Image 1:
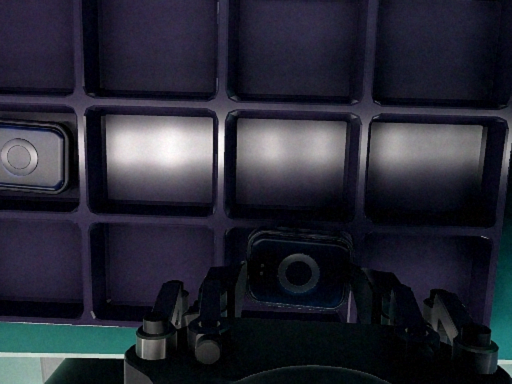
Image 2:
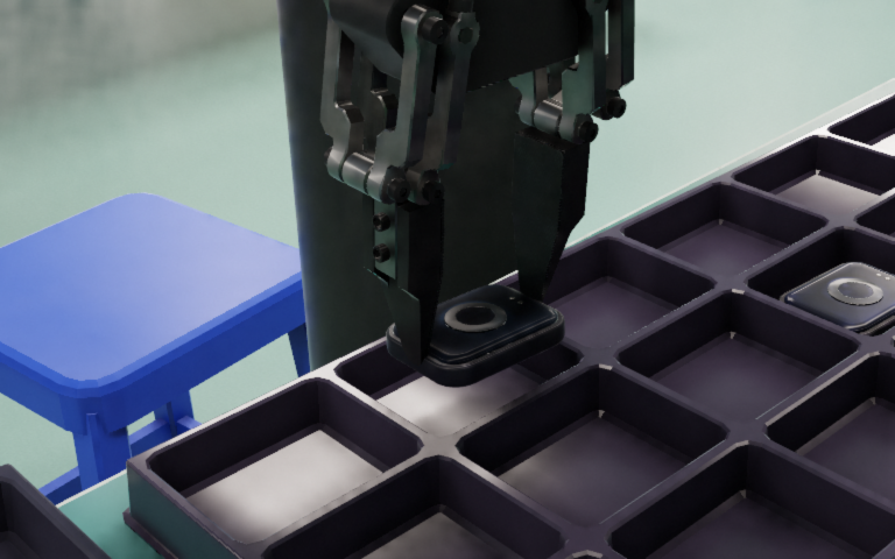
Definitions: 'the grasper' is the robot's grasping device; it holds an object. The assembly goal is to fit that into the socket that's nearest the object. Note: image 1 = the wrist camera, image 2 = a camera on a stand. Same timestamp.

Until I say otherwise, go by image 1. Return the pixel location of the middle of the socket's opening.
[286, 280]

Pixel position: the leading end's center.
[297, 265]

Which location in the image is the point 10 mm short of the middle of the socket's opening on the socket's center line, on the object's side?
[287, 287]

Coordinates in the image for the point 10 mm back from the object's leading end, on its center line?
[298, 273]

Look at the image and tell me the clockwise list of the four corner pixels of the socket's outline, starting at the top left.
[223, 226], [354, 231], [347, 332], [222, 326]

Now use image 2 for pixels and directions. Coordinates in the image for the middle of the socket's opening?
[459, 362]

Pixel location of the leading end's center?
[476, 344]

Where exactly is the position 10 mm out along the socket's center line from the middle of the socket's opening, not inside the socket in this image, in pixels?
[458, 337]

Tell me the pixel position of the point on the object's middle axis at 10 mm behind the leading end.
[475, 317]

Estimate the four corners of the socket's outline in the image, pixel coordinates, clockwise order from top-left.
[327, 369], [475, 297], [590, 356], [439, 440]

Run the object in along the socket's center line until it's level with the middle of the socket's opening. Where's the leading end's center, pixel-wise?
[477, 384]

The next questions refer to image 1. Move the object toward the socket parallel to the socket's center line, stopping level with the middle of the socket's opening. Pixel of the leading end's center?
[296, 255]

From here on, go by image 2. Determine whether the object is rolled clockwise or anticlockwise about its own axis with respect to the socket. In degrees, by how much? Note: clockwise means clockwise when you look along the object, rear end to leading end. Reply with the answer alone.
clockwise, 3°

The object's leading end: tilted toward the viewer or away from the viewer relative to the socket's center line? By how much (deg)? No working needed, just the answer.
toward, 2°

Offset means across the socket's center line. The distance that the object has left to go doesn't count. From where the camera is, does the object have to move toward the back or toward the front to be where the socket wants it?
back

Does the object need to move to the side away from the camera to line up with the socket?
Yes

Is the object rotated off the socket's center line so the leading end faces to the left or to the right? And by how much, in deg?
right, 1°

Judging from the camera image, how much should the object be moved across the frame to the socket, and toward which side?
5.8 mm toward the left

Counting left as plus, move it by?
5.8 mm

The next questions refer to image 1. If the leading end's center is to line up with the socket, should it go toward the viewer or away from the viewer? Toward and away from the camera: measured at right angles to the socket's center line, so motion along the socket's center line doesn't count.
away

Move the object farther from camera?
Yes
